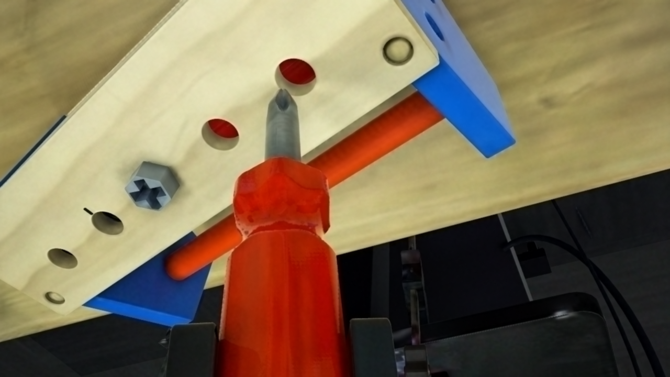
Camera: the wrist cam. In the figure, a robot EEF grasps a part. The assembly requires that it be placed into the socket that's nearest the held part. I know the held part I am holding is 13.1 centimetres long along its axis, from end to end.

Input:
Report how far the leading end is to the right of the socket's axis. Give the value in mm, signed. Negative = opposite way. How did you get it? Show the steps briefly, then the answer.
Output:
Leading end at [282, 93], socket at [295, 78]
Gap along the axis ≈ 13.6 mm
Pushed straight in, it lands at [288, 75]
Its miss has a component of 7.4 px left
Scale that way ≈ 2.82 px/mm
Offset = 7.4 / 2.82 = 2.6 mm
Answer: -2.6
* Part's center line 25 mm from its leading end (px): [282, 135]
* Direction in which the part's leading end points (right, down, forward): [-0.08, -0.64, 0.76]
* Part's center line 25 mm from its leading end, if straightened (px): [269, 133]
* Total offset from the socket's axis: 2.6 mm
